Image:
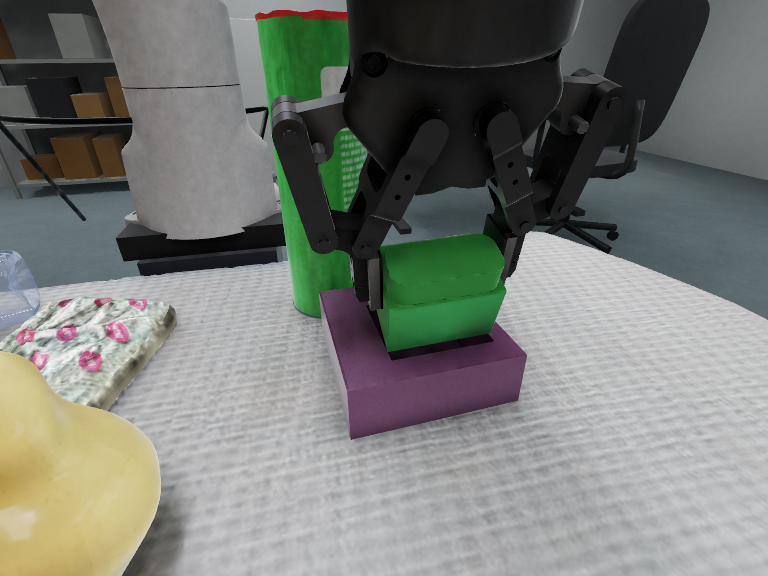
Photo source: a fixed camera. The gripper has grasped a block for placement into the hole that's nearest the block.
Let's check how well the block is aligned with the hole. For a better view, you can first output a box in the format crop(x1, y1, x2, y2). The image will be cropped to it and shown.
crop(320, 160, 580, 420)
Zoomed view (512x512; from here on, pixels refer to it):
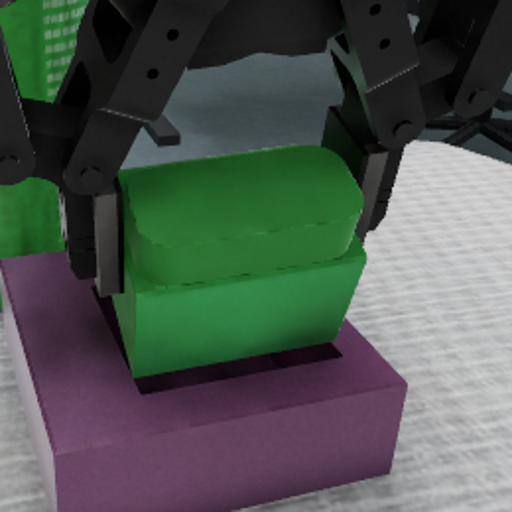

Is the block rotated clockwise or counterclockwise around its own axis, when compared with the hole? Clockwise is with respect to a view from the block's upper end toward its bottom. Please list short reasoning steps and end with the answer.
Across its bottom, its midline runs from [111, 296] to [301, 264]
Matched to the hole, that would run from [112, 300] to [299, 260]
So it's rolled about 3° clockwise
Final answer: clockwise

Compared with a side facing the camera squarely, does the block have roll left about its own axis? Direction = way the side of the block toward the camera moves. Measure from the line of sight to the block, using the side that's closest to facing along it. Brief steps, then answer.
Across its bottom, its midline runs from [111, 296] to [301, 264]
Square to the camera, that would run from [111, 264] to [307, 295]
So it's rolled about 23° right
Final answer: no

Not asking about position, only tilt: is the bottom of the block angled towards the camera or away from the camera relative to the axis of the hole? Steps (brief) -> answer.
If it were straight, the block would be seen about 59° from end-on
It's seen about 38° from end-on
Its upper end leans 59 - 38 = 21° towards the camera, so its bottom points away from the camera
Final answer: away

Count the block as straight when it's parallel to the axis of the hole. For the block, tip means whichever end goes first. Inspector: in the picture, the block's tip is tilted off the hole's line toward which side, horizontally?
Left

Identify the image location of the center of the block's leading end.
[208, 280]

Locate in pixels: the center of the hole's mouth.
[208, 319]

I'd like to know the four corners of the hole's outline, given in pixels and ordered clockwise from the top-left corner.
[90, 286], [260, 260], [344, 356], [140, 395]

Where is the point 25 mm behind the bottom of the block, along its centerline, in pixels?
[216, 226]

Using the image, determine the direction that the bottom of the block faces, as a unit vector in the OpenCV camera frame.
[-0.01, 0.63, 0.77]

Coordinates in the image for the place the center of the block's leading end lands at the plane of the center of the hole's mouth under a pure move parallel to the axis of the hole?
[206, 318]

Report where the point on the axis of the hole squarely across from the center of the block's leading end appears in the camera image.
[210, 280]
